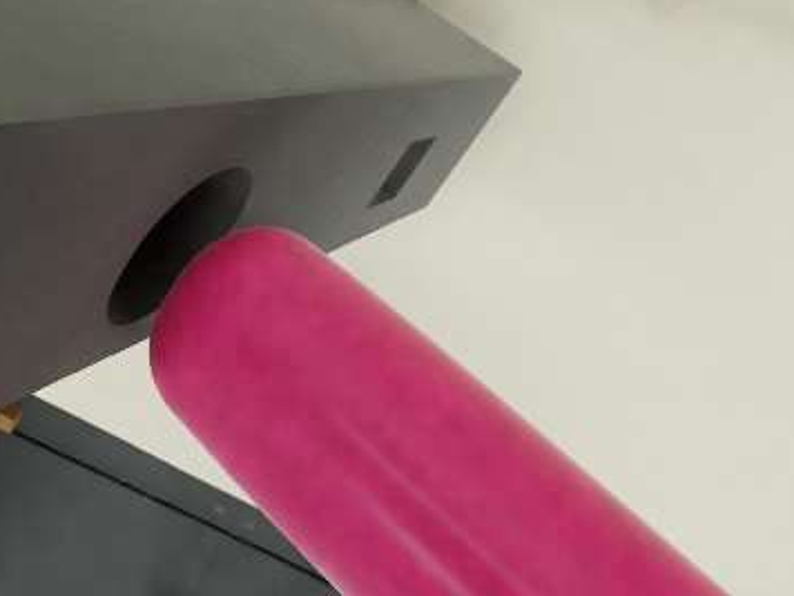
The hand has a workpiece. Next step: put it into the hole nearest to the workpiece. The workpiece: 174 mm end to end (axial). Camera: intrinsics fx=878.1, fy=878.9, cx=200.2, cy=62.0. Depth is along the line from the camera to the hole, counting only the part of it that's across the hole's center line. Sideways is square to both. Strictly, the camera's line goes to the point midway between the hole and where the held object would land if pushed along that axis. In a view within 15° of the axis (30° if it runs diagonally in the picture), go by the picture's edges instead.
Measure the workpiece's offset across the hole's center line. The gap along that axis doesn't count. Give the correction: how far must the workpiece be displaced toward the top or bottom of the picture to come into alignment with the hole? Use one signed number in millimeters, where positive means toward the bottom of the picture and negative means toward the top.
-2 mm
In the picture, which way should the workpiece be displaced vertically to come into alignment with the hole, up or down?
Up
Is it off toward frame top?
No
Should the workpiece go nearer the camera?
No
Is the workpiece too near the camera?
Yes
